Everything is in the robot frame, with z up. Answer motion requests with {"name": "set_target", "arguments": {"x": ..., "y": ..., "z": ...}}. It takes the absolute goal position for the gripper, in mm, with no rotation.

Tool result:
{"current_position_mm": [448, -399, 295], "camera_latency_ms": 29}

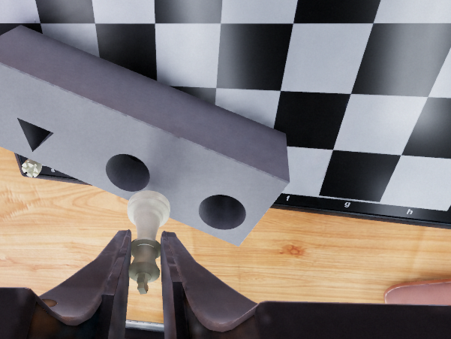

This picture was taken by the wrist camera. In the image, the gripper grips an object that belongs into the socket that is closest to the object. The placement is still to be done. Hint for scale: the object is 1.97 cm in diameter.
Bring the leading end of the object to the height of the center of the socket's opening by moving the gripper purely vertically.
{"name": "set_target", "arguments": {"x": 448, "y": -399, "z": 278}}
